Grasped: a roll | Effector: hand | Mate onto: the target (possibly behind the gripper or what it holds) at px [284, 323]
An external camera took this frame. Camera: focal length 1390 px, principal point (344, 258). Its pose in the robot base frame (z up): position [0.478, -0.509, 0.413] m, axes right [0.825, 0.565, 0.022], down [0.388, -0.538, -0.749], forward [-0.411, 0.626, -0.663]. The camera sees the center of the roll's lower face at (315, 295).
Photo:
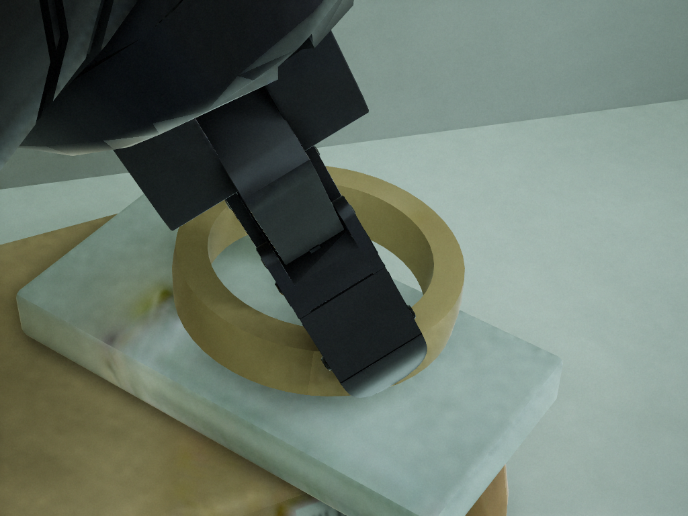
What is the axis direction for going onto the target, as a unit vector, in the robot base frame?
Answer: [0.00, 0.00, -1.00]

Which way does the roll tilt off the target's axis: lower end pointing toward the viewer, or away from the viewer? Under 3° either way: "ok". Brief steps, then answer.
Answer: If it were straight, the roll would be seen about 47° from end-on
It's seen about 49° from end-on
Its top leans 49 - 47 = 2° away from the viewer, so its lower end points toward the viewer
Answer: ok

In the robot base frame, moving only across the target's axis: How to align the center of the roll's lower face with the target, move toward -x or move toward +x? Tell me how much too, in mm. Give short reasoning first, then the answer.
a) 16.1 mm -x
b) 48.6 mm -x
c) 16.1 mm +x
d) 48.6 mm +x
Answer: Move to the right ≈ -10.8 mm, along [0.81, 0.58, 0.00]
Move away from the viewer ≈ 12.7 mm, along [-0.58, 0.81, 0.00]
x: -10.8 × 0.81 + 12.7 × -0.58 = -16.1 mm
Answer: a

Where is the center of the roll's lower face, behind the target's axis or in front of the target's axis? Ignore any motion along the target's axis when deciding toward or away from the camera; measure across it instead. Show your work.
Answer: Lower end at (315, 295), target at (284, 323)
Gap along the axis ≈ 25.6 mm
Pushed straight on, it lands at (314, 348)
Its miss has a component of 25.1 px toward the viewer
Scale that way ≈ 1.98 px/mm
Offset = 25.1 / 1.98 = 12.7 mm
Answer: In front

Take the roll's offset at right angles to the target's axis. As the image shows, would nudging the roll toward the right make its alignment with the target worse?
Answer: Yes

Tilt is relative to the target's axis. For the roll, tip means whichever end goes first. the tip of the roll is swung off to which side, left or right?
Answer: left

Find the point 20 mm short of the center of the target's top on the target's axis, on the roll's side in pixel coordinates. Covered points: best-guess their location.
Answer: (283, 282)

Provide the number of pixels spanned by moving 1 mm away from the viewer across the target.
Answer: 1.9

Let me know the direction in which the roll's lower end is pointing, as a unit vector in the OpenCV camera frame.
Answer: [-0.13, 0.76, 0.64]
